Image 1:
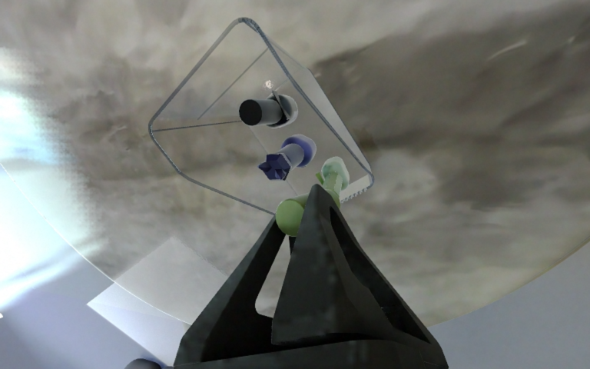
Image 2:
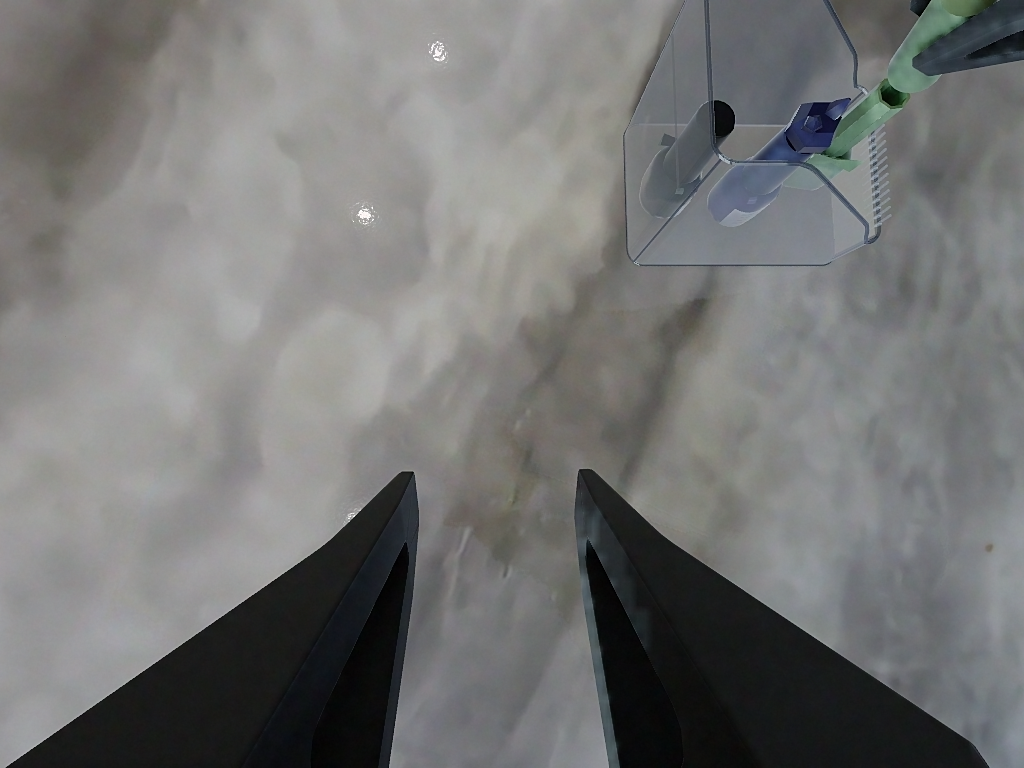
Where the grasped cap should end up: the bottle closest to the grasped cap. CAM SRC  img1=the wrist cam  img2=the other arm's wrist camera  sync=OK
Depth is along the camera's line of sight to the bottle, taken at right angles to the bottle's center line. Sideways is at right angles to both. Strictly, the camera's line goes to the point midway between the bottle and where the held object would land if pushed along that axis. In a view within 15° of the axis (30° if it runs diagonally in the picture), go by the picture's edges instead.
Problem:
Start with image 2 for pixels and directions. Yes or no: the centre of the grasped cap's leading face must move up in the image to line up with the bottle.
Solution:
No
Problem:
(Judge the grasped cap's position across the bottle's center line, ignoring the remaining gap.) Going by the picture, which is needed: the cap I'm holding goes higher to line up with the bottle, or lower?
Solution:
lower
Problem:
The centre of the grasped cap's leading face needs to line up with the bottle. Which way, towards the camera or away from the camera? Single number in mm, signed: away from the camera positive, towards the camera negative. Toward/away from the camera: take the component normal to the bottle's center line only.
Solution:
1.1
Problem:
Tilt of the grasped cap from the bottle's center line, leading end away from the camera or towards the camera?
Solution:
Away
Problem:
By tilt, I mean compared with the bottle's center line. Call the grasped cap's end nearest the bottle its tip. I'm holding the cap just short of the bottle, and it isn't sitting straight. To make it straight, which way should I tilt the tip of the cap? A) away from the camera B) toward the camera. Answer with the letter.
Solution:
B
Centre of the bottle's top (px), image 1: (328, 198)
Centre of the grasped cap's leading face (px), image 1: (325, 204)
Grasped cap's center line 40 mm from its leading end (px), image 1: (297, 215)
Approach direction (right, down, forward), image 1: [0.26, -0.33, 0.91]
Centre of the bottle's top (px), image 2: (893, 93)
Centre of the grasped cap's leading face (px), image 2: (914, 69)
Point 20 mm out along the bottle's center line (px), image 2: (929, 63)
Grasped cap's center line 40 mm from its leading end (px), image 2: (959, 5)
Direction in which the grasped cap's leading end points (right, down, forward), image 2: [0.31, 0.01, 0.95]
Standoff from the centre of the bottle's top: 14.8 mm
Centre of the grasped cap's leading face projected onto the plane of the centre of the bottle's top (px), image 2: (888, 90)
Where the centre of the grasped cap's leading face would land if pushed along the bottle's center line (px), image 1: (328, 195)
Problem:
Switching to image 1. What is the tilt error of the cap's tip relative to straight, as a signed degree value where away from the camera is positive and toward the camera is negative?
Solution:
+11°
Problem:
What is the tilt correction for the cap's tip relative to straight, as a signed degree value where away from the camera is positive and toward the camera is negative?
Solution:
-11°
